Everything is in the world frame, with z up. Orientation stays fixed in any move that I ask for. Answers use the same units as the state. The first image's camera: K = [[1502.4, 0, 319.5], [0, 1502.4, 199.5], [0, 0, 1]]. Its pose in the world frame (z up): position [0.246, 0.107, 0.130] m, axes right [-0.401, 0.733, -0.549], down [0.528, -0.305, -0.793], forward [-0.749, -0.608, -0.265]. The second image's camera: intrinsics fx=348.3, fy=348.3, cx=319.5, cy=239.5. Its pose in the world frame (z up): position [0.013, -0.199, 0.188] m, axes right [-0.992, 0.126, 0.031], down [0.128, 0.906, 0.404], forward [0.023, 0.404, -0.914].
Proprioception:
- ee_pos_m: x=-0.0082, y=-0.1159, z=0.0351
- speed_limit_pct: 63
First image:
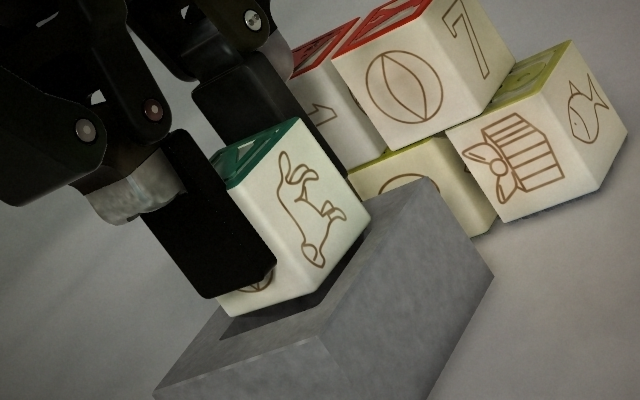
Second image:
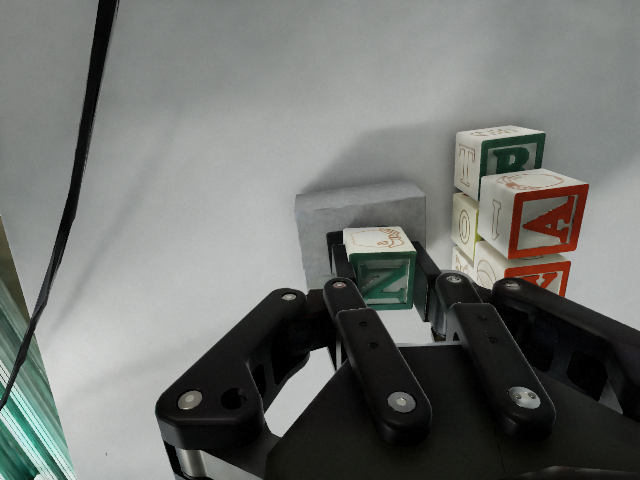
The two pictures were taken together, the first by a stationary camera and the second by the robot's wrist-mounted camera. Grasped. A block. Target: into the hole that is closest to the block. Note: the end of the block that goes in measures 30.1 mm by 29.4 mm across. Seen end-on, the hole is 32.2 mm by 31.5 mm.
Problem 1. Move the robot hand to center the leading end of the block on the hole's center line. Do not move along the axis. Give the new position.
x=-0.0019, y=-0.1145, z=0.0351

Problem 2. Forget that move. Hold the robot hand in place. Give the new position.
x=-0.0082, y=-0.1159, z=0.0351

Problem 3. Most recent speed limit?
63%
